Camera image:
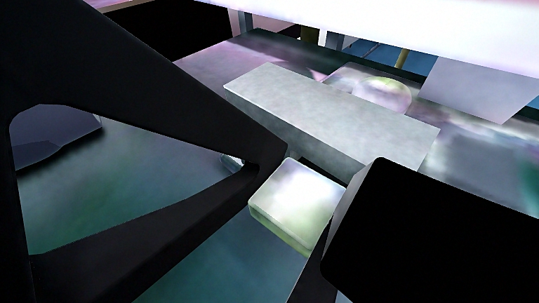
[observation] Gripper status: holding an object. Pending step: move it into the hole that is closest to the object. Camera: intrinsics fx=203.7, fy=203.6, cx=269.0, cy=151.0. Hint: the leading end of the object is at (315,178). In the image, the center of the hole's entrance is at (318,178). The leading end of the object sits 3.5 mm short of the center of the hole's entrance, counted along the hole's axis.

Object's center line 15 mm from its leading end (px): (291,209)
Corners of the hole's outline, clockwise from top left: (290,148), (357,190), (347,208), (289,168)
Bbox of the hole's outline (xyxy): [289, 148, 357, 208]
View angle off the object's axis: 57°
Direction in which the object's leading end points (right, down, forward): [0.62, -0.60, 0.51]
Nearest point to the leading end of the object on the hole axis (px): (313,183)
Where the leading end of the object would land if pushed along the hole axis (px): (320,172)
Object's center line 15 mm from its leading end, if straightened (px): (288,206)

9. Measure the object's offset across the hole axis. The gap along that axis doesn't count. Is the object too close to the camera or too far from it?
Too close

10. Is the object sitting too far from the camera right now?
No

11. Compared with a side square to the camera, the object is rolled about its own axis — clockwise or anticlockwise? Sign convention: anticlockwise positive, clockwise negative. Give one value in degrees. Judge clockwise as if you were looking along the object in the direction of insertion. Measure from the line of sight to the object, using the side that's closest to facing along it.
12

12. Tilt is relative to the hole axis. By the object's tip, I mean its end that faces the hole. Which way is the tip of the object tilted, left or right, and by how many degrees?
Left, 5 degrees

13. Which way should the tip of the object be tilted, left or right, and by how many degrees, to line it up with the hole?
Right, 5 degrees
